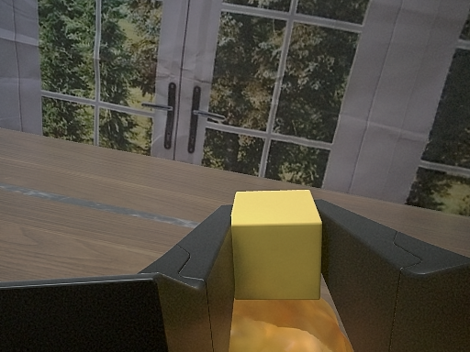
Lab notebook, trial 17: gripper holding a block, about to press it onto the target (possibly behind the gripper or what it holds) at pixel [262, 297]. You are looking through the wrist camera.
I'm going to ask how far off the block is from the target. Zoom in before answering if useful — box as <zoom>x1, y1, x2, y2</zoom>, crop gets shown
<zoom>190, 172, 370, 352</zoom>
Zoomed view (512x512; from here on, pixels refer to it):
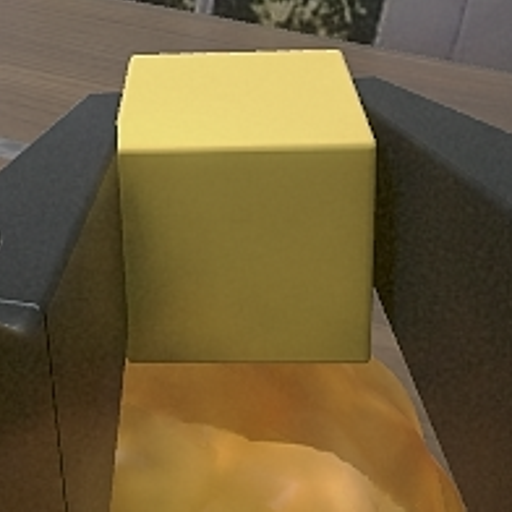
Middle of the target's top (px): [206, 355]
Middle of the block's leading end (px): [243, 293]
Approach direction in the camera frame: [-0.16, 0.95, 0.28]
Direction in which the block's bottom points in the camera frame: [0.06, 0.95, 0.31]
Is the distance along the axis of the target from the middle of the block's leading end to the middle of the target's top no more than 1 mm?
No
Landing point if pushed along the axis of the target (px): [231, 346]
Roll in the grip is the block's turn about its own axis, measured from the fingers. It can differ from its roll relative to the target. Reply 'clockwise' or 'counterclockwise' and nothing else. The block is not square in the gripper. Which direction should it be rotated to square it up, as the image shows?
counterclockwise
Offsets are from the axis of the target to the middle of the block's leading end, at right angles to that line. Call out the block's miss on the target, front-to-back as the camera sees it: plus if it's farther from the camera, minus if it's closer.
+3.0 mm
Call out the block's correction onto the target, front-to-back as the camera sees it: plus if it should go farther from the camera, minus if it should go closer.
-3.0 mm
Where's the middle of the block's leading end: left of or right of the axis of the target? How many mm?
2.6 mm right
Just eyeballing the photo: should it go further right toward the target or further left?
It should go further left.
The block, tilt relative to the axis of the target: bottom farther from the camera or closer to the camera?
Farther
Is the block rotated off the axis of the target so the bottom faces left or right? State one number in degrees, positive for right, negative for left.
12
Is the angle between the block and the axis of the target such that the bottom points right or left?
Right
